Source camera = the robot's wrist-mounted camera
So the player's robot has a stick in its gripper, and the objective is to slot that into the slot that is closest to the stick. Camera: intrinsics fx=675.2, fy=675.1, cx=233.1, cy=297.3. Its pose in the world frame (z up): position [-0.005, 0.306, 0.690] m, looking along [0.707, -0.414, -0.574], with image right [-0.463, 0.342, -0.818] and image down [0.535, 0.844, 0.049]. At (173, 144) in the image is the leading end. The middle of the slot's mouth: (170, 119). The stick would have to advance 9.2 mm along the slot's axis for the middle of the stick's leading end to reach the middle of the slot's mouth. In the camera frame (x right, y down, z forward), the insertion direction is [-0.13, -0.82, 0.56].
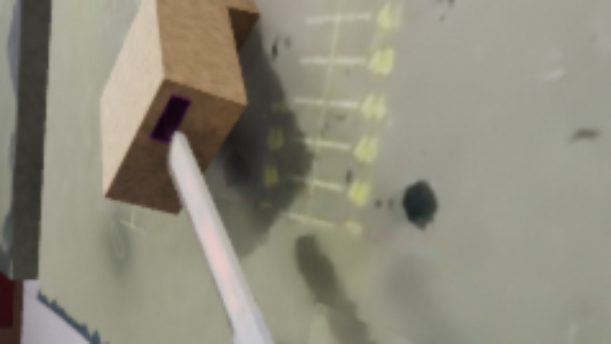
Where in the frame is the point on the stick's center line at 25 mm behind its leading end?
(202, 216)
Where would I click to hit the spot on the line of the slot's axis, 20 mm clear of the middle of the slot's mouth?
(176, 177)
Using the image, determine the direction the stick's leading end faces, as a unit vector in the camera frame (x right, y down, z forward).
[-0.31, -0.77, 0.56]
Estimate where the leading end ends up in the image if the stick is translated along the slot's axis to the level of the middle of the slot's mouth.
(170, 118)
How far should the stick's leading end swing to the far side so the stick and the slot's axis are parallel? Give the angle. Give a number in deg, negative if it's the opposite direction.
-2
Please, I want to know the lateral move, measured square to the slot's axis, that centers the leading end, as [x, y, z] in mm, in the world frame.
[0.3, 0.0, -0.1]
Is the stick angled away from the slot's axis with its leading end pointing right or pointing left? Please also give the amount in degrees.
11° left
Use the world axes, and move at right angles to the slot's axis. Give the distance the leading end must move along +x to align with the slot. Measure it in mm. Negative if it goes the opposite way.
0
